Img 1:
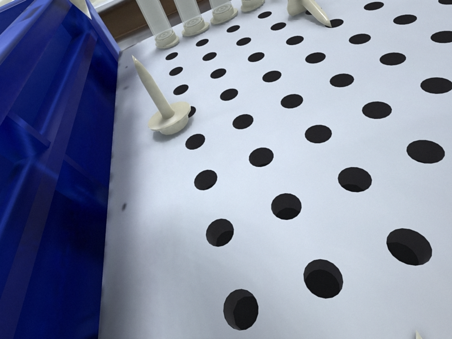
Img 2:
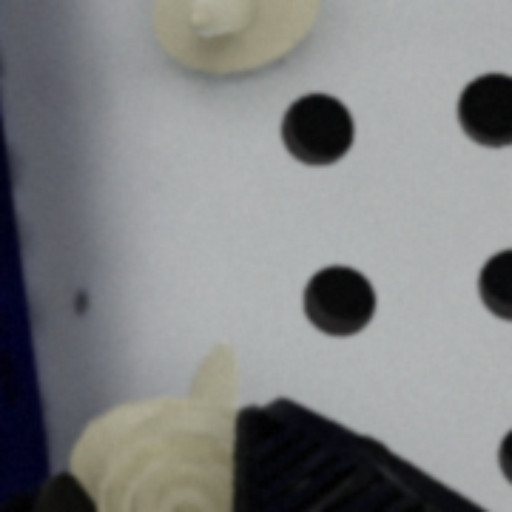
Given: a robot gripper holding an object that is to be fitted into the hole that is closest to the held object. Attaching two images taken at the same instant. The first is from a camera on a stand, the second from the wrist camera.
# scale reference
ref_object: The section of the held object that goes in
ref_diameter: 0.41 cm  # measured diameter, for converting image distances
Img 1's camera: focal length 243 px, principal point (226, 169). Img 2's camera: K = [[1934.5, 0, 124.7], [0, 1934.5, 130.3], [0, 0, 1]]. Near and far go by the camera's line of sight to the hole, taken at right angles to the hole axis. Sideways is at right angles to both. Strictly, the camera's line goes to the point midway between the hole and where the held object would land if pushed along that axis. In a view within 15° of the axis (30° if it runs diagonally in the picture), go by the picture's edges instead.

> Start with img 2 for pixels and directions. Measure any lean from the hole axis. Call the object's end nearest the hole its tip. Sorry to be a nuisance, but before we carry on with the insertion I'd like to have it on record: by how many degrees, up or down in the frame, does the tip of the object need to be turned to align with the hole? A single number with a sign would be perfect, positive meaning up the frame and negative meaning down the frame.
-12°
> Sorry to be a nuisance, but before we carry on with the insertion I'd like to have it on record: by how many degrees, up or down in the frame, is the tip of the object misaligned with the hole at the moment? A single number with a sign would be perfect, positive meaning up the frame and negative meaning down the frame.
+12°
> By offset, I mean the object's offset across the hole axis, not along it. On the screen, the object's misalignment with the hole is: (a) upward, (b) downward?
(a) upward
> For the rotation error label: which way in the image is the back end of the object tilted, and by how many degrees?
Right, 4°
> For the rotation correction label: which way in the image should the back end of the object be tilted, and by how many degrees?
Left, 4°
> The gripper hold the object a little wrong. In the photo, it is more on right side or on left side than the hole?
Left side
